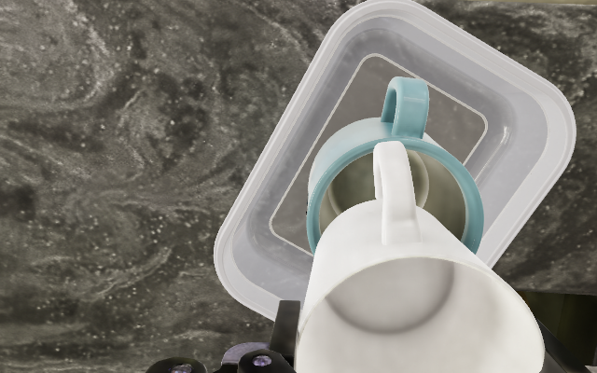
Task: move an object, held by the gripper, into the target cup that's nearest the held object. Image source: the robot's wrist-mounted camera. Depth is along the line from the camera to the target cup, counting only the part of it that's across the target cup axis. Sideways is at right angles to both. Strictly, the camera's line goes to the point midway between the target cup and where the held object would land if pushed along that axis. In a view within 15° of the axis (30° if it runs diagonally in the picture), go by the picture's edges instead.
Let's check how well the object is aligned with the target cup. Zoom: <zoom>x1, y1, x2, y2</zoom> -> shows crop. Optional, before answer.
<zoom>240, 33, 580, 373</zoom>
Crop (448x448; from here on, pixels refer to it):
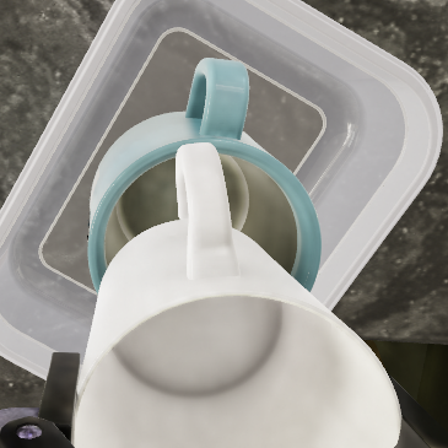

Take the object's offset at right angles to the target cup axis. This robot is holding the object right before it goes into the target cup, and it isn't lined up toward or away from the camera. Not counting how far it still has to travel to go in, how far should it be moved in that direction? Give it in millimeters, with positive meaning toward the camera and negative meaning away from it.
+16 mm

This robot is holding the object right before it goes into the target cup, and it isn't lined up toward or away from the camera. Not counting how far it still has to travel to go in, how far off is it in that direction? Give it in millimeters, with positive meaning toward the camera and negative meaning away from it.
-16 mm

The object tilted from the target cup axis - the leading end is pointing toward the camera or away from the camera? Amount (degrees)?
2° away

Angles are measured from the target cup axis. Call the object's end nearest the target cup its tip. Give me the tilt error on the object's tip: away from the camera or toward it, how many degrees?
Away from the camera, 2°
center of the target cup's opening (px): (203, 253)
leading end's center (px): (189, 308)
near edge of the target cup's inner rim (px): (170, 154)
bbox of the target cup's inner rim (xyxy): [97, 149, 312, 350]
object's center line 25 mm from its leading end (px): (199, 338)
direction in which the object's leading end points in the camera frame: [0.07, -0.20, 0.98]
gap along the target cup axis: 5 mm
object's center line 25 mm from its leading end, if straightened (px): (199, 341)
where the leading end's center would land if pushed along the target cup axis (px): (188, 303)
